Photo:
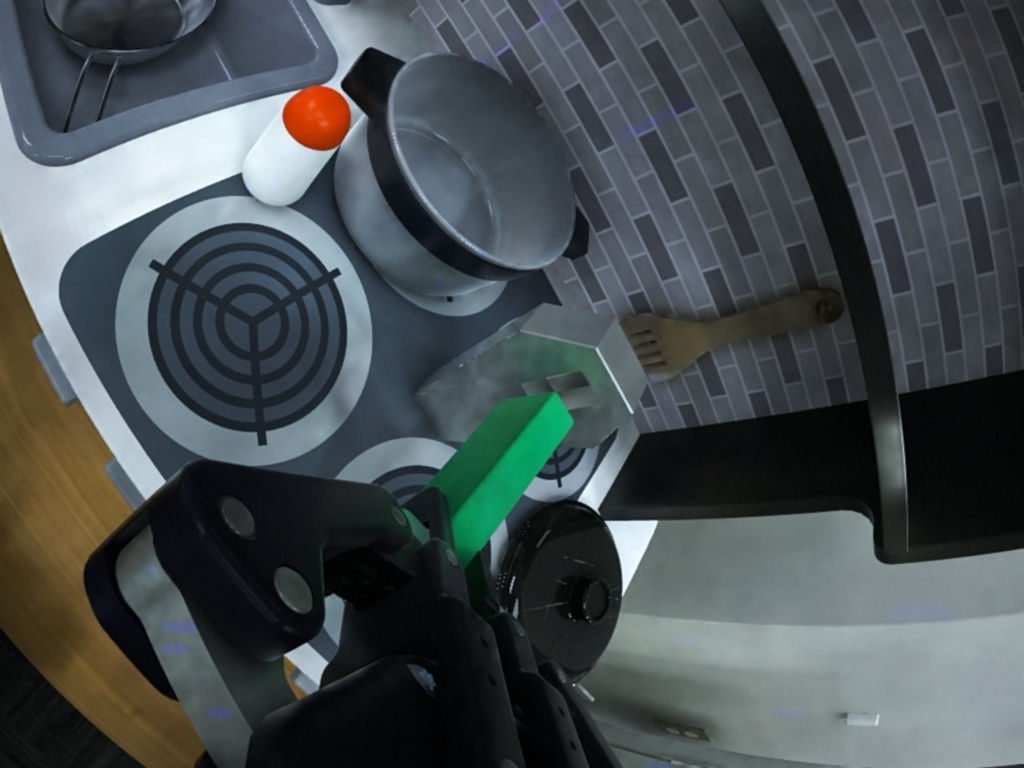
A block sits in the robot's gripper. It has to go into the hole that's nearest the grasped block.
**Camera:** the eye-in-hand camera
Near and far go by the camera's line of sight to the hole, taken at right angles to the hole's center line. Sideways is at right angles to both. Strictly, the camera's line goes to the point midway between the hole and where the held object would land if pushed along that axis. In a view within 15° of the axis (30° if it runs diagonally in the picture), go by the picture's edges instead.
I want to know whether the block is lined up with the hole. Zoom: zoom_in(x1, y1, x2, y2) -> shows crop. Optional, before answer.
zoom_in(430, 310, 690, 570)
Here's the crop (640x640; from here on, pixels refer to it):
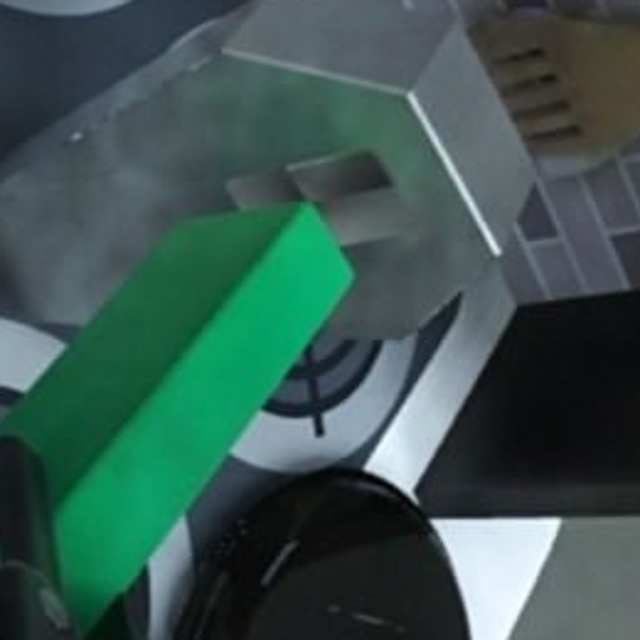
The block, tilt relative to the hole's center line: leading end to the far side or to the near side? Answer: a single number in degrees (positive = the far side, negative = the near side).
-3
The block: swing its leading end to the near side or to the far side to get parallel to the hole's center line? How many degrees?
3° to the far side
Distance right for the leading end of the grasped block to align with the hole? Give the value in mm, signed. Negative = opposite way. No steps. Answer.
3.3
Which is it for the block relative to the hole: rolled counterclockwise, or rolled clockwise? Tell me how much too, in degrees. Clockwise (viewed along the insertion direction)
0°
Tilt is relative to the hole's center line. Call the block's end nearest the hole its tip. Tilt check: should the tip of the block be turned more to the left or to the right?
left
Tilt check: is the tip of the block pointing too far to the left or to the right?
right
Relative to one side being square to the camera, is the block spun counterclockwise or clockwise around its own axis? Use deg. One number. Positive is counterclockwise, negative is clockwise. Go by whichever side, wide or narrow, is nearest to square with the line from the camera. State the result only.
-30
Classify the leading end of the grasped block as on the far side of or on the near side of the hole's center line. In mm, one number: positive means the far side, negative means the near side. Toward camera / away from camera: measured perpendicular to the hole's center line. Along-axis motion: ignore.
3.3
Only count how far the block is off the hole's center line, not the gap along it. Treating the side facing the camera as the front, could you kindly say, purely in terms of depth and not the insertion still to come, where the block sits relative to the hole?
Behind it
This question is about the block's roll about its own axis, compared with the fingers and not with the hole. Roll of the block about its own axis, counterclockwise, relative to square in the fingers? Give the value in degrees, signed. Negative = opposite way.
-3
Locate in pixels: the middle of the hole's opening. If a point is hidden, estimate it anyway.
[318, 205]
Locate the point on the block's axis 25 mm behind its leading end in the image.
[173, 359]
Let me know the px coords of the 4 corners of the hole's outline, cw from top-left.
[221, 181], [371, 146], [421, 231], [271, 257]
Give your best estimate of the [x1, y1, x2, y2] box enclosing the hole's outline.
[221, 146, 421, 257]
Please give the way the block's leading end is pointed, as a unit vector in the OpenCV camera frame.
[0.53, -0.60, 0.60]
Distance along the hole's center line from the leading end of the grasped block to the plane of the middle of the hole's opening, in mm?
9.7 mm
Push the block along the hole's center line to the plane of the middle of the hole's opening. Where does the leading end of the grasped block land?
[292, 205]
